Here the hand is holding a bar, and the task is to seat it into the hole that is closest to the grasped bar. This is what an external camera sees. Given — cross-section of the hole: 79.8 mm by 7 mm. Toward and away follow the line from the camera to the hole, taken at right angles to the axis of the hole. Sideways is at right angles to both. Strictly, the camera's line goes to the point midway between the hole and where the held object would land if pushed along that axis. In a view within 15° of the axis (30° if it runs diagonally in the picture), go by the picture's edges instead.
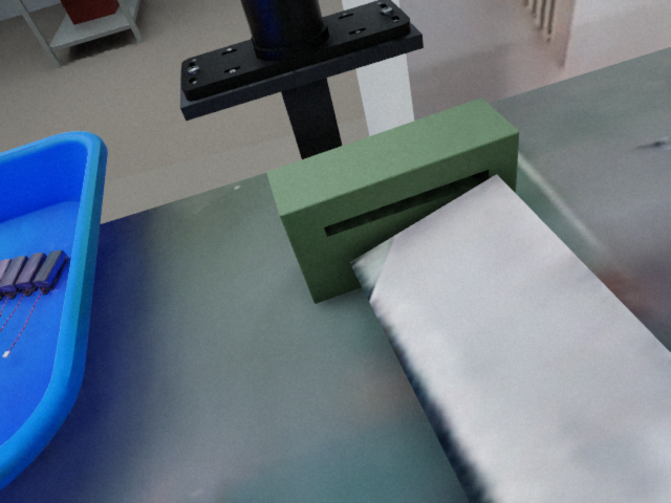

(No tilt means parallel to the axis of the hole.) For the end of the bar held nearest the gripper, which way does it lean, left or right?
right

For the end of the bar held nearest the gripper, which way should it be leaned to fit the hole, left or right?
left

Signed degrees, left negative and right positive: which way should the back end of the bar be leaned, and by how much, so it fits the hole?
-2°

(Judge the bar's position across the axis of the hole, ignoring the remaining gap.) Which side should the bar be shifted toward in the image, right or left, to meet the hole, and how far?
Left, 1 mm

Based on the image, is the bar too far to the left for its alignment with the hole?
No

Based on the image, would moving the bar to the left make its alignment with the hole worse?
No

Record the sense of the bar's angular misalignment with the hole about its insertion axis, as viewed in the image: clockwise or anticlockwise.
anticlockwise

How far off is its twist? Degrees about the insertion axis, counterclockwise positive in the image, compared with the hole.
+14

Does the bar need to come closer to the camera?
Yes.

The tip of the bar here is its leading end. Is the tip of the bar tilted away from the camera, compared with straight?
No

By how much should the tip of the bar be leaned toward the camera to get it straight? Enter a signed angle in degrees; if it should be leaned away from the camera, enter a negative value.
-3°

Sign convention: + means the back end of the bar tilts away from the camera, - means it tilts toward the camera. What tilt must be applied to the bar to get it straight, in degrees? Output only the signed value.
-3
